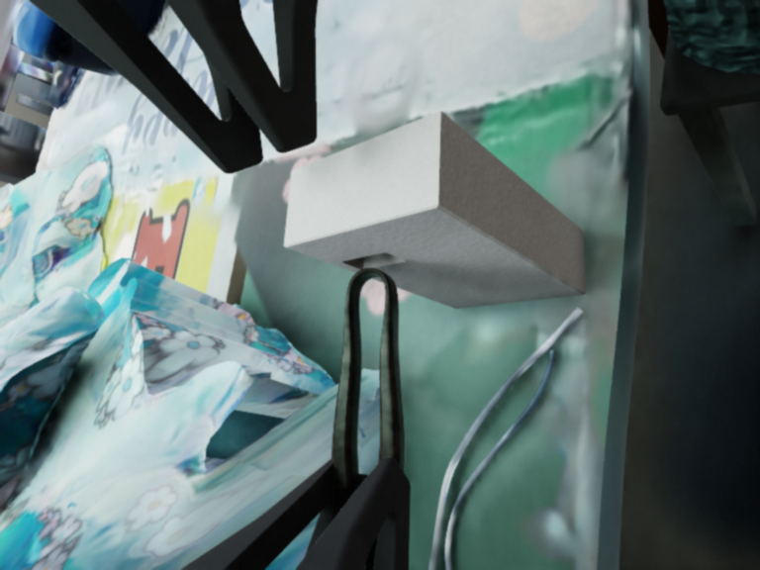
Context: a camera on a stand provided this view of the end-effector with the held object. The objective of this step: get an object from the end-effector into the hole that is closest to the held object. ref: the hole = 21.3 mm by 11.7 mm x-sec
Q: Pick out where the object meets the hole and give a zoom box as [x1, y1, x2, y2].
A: [250, 200, 480, 430]
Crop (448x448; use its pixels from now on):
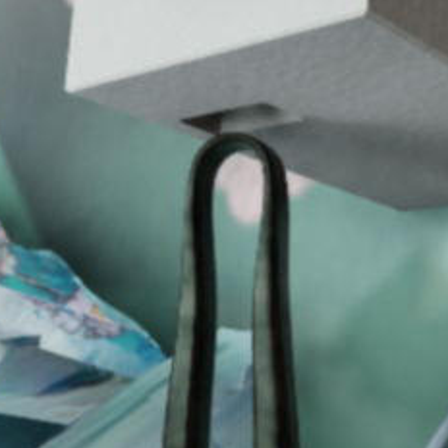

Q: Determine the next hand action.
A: Roll the object 17.8 deg counterclockwise, as seen from its back end. Then slide it straight in.

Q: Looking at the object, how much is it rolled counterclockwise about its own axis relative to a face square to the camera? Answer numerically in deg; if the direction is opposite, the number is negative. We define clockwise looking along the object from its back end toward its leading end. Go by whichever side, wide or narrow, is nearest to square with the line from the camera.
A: +23.6
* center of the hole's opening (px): (240, 120)
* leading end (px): (238, 136)
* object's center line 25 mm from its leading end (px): (235, 272)
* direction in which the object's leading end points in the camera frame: [0.02, -0.97, 0.22]
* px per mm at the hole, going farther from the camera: 1.6
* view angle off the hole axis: 72.9 deg
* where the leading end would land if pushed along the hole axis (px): (239, 120)
